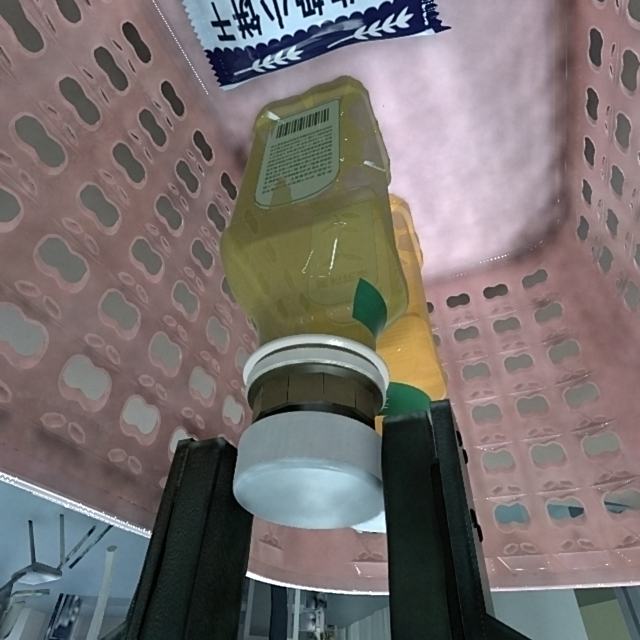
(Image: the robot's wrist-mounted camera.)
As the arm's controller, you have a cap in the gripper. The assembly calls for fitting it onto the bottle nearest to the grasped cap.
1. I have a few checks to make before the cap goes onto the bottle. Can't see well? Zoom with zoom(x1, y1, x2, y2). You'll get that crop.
zoom(180, 360, 400, 580)
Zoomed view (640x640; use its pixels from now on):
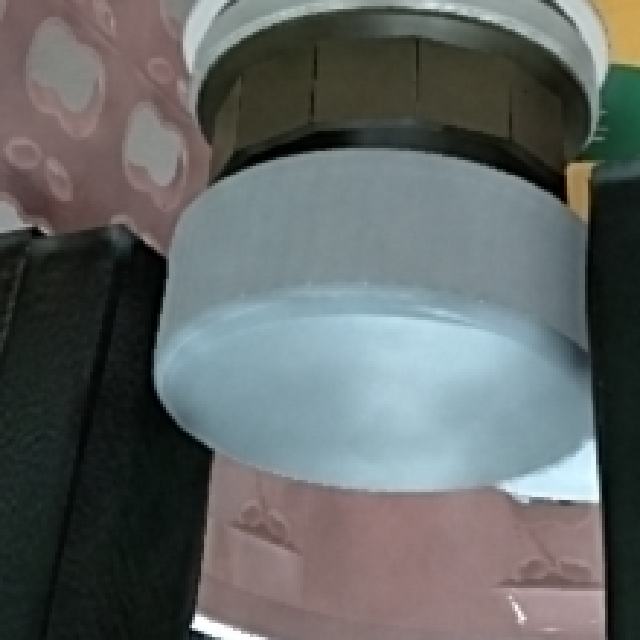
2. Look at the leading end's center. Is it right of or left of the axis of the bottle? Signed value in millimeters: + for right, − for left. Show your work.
Leading end at (388, 268), bottle at (390, 209)
Gap along the axis ≈ 4.9 mm
Pushed straight on, it lands at (390, 217)
Its miss has a component of 0.6 px right
Scale that way ≈ 10.88 px/mm
Offset = 0.6 / 10.88 = 0.1 mm
Final answer: 0.1
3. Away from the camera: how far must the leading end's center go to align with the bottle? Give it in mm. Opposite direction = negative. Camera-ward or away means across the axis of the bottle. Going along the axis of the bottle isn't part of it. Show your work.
Leading end at (388, 268), bottle at (390, 209)
Gap along the axis ≈ 4.9 mm
Pushed straight on, it lands at (390, 217)
Its miss has a component of 8.1 px away from the camera
Scale that way ≈ 4.9 px/mm
Offset = 8.1 / 4.9 = 1.7 mm
Final answer: -1.7
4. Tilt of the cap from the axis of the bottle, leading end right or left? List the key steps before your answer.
Leading end at (388, 268)
10 mm back along its center line: (381, 377)
If it were straight, that would be at (384, 381)
The difference has a component of 3.4 px left
At about 11.83 px/mm, that's 3.4 / 11.83 = 0.3 mm
Its tail end leans asin(0.3 / 10) = 2° that way, so its leading end points right
Final answer: right
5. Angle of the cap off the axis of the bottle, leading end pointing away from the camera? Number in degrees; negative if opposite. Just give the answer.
5
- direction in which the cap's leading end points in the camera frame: [0.05, -0.70, 0.71]
